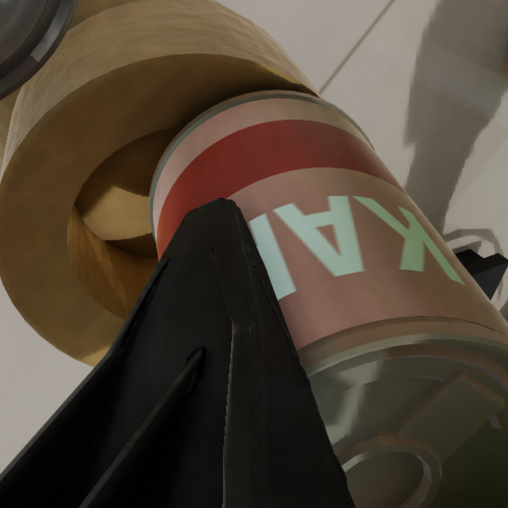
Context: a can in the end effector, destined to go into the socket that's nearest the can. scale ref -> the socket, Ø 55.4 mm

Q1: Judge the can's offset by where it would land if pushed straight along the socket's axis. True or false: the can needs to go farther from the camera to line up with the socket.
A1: True

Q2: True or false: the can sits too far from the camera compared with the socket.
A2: False

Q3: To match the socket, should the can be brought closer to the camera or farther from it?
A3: Farther

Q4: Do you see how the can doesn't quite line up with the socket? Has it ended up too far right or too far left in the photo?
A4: It's ended up too far right.
